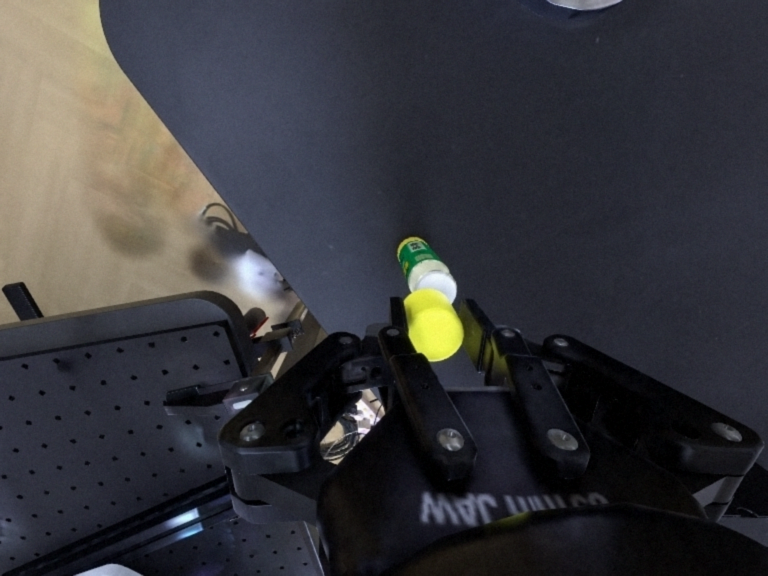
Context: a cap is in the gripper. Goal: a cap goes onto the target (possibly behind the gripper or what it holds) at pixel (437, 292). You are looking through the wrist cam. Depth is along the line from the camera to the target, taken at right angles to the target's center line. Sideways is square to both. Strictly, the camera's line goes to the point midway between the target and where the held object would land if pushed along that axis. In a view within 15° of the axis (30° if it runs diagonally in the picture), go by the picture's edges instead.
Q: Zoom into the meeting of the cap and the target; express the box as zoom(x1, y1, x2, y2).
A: zoom(370, 250, 500, 380)
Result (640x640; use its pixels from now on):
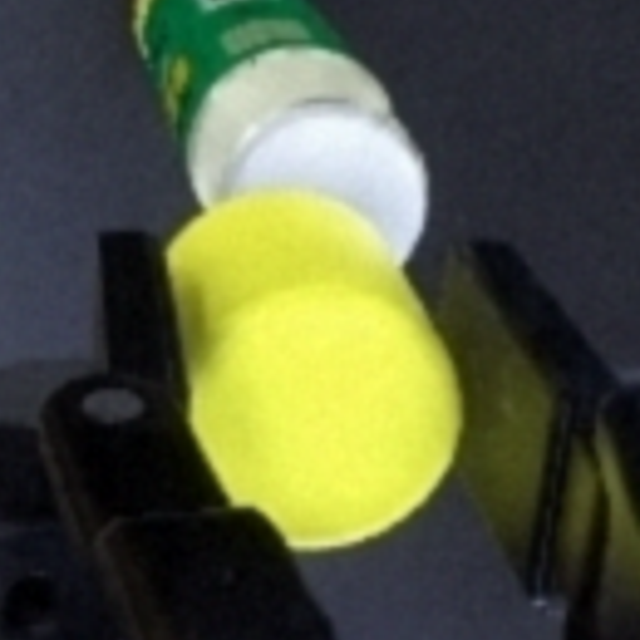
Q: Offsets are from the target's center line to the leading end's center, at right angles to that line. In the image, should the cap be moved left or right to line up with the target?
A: Right
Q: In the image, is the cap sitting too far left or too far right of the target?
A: Left
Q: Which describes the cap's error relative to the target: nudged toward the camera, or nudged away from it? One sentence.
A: It's nudged away from the camera.
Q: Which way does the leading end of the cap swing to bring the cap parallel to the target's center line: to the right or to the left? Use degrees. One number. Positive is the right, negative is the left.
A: -1
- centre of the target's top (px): (330, 211)
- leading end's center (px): (274, 309)
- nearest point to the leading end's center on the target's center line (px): (347, 240)
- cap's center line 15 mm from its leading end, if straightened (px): (297, 364)
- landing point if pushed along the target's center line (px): (261, 277)
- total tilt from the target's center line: 1 degree
